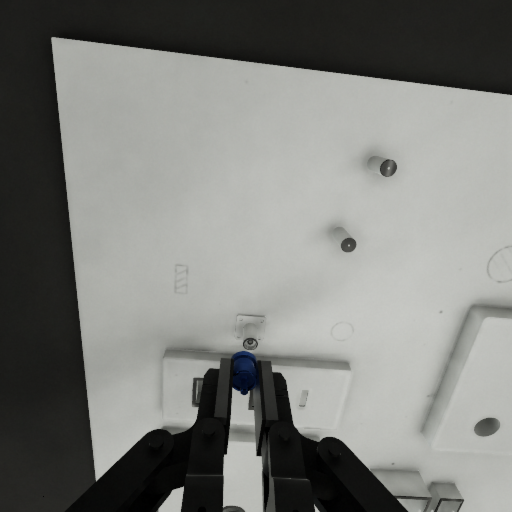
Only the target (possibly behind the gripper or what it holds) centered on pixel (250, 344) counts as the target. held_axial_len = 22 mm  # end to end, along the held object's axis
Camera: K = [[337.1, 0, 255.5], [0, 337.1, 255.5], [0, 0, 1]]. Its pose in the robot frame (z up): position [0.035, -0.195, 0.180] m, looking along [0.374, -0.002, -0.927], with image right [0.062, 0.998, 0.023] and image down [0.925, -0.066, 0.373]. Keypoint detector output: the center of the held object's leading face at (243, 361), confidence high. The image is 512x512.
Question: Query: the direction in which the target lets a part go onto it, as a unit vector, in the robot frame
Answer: [0.00, 0.00, -1.00]
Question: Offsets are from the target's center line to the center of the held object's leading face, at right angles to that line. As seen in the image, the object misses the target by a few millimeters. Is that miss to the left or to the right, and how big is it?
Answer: To the left, 3.8 mm
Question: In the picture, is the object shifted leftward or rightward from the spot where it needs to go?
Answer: It's shifted leftward.
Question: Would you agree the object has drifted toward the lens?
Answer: No
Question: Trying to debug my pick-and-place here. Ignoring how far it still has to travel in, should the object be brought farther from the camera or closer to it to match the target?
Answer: Closer
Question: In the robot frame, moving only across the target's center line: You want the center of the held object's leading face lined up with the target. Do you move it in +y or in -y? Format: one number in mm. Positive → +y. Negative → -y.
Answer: +4.0
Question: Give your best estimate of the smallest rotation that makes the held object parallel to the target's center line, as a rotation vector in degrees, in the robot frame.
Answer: [1, 1, 0]
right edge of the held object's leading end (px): (257, 361)
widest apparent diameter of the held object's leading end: 27 px
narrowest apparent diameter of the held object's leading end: 22 px
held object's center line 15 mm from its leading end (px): (243, 381)
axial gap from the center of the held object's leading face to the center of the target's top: 10.4 mm
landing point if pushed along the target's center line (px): (243, 349)
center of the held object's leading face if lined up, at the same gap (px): (250, 356)
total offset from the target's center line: 5.0 mm
